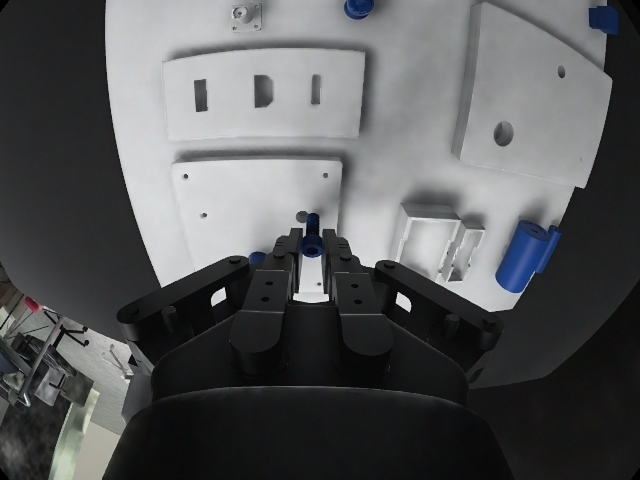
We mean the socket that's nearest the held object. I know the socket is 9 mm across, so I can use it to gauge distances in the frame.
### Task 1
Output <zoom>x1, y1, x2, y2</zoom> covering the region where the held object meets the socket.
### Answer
<zoom>250, 180, 350, 280</zoom>
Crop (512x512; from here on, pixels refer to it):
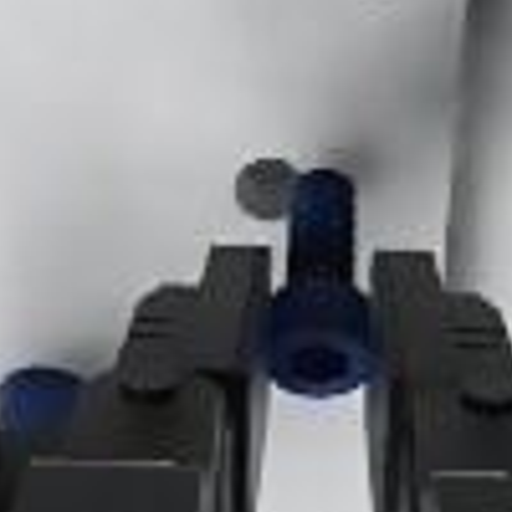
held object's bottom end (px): (323, 189)
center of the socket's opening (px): (269, 190)
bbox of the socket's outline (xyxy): [234, 159, 305, 220]
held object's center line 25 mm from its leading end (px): (318, 343)
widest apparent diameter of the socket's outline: 71 px
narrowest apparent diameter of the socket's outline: 61 px
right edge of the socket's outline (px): (305, 191)
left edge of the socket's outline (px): (234, 189)
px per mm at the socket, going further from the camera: 6.8
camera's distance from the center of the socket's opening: 17.8 cm
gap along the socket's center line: 2 mm
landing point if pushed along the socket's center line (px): (323, 179)
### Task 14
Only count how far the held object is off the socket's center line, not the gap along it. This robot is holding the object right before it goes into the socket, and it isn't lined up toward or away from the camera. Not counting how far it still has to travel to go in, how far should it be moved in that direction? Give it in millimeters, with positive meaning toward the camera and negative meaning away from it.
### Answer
-2 mm
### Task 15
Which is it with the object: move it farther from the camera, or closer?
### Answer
Move it farther from the camera, 2 mm.
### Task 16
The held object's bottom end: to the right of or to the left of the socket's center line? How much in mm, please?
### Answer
right, 7 mm
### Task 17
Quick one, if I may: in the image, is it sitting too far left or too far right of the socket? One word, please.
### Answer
right
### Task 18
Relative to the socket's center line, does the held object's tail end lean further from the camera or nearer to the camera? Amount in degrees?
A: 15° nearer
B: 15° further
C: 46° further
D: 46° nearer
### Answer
B
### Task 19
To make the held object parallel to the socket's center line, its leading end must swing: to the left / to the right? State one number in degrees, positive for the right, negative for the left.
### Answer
-1
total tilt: 15°
